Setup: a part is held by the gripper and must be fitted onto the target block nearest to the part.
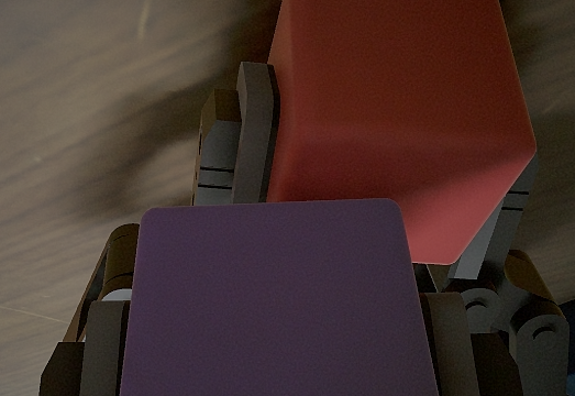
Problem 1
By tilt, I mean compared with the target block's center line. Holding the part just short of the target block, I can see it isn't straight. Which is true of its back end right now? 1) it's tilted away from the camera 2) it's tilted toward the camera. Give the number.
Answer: 2

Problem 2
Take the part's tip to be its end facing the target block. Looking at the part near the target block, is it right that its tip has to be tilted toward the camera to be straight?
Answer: Yes

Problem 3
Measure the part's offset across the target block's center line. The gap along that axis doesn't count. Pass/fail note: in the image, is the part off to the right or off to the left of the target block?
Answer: Off to the left

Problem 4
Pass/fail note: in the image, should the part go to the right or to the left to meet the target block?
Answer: To the right

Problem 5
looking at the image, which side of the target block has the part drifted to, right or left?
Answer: left

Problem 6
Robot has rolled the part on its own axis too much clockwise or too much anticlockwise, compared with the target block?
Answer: anticlockwise

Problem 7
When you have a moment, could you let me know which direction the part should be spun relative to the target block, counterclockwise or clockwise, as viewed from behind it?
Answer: Clockwise
